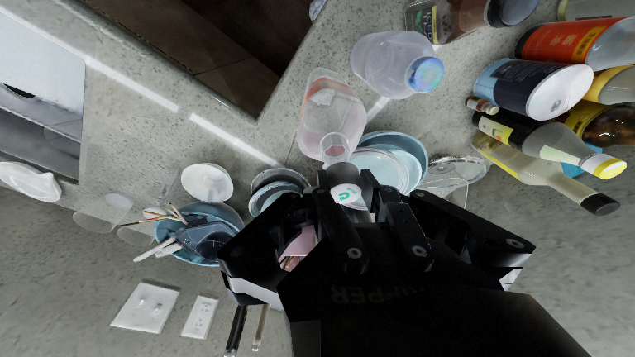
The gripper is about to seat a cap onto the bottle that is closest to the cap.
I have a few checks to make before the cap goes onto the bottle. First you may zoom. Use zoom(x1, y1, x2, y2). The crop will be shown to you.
zoom(300, 130, 400, 230)
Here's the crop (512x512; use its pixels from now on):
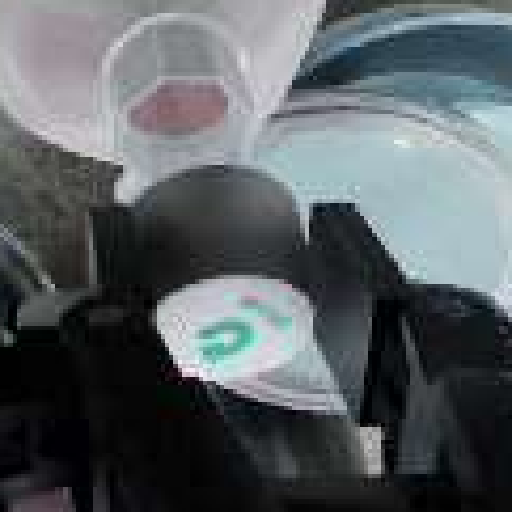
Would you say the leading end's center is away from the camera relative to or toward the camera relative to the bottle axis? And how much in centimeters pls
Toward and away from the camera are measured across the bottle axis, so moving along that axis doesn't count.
0.81 cm away
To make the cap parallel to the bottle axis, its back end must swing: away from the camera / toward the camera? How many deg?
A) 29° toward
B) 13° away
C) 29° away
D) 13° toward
D
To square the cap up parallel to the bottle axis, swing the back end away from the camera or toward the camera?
toward
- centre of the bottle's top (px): (184, 137)
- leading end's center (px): (208, 228)
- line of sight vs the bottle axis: 30°
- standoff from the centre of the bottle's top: 2.01 cm
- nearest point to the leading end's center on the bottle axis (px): (196, 193)
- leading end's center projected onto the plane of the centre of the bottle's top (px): (196, 171)
